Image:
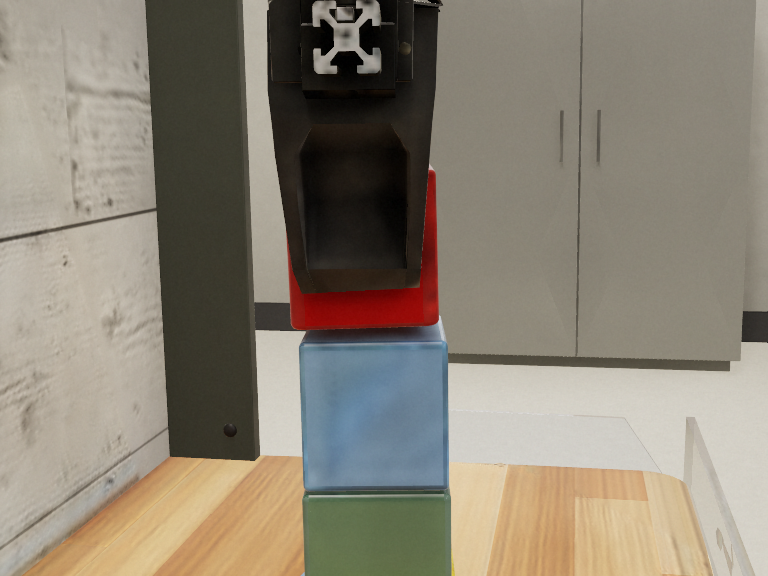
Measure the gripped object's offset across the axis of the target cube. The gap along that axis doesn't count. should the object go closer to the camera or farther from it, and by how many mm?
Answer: closer to the camera, 2 mm

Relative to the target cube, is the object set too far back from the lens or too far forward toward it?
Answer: Too far back from the lens, 2 mm.

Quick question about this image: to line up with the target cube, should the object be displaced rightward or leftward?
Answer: It should be displaced rightward.

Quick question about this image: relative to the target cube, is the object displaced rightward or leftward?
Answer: It's displaced leftward.

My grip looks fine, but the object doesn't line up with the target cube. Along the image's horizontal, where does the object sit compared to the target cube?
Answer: To the left of it.
